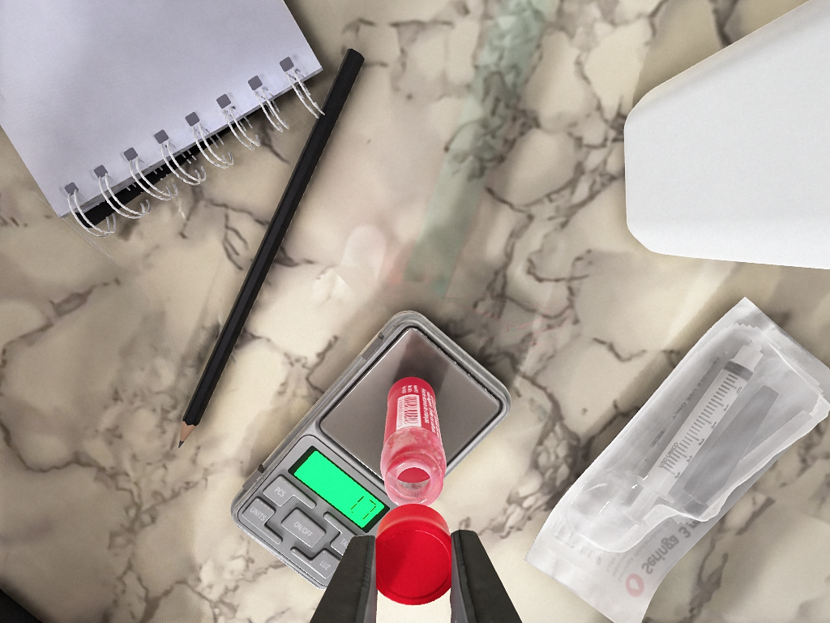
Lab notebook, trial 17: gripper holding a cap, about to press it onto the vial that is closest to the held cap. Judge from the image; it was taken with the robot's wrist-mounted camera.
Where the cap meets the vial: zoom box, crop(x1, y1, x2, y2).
crop(330, 430, 500, 600)
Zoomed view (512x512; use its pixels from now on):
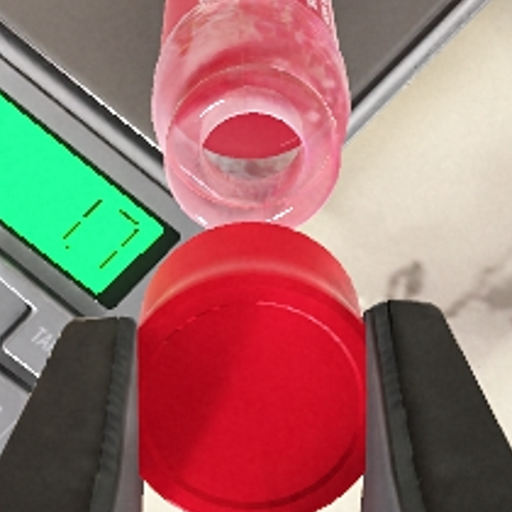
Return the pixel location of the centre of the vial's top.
(253, 164)
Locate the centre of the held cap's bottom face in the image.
(250, 322)
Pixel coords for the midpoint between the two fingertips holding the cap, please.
(251, 366)
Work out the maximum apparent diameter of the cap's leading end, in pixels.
221 px
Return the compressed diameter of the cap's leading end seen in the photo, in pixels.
204 px
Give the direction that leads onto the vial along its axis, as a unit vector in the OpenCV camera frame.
[-0.02, -0.18, 0.98]
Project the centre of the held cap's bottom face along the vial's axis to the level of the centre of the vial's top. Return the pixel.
(247, 162)
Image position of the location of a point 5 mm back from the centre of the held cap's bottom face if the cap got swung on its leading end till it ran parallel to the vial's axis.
(251, 371)
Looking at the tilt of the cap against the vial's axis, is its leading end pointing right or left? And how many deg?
0°
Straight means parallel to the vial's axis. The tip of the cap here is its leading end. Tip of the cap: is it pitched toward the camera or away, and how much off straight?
Away, 3°
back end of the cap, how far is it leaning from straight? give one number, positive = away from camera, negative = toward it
-3°
